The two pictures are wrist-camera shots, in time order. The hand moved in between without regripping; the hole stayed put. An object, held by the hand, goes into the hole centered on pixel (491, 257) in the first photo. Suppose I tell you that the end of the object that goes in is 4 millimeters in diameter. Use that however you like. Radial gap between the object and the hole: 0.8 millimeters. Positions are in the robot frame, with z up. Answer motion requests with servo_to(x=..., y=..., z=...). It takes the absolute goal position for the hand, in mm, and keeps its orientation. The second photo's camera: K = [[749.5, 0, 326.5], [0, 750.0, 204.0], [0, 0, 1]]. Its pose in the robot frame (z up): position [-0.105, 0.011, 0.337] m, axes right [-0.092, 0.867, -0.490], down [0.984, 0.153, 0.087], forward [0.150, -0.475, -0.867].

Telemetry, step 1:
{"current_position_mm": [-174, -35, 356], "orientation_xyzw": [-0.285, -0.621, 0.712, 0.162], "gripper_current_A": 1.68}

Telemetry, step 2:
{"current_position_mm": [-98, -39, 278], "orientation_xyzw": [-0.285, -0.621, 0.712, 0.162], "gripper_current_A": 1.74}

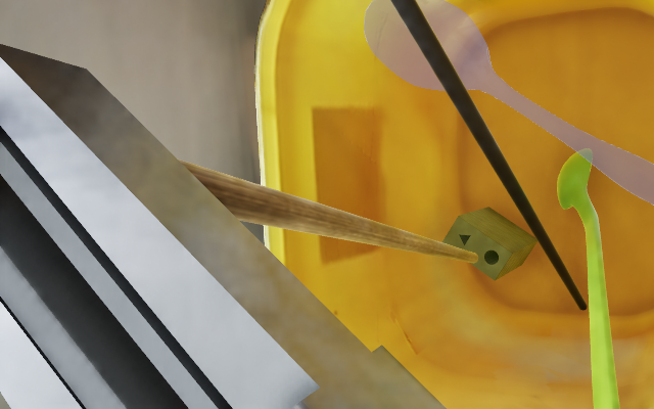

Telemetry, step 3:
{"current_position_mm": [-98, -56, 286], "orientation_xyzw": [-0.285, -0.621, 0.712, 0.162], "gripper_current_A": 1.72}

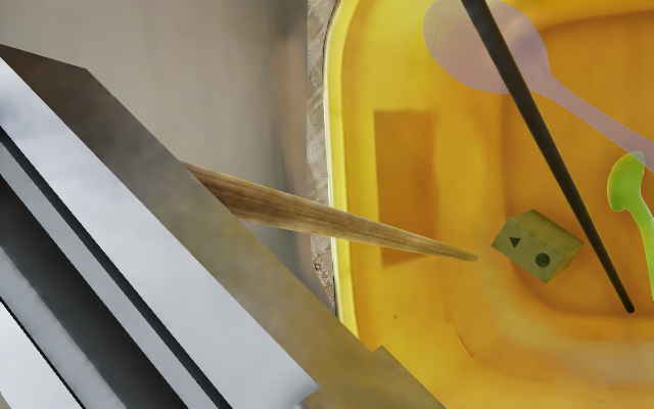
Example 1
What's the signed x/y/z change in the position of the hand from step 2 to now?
[0, -17, 8]
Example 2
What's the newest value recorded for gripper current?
1.72 A
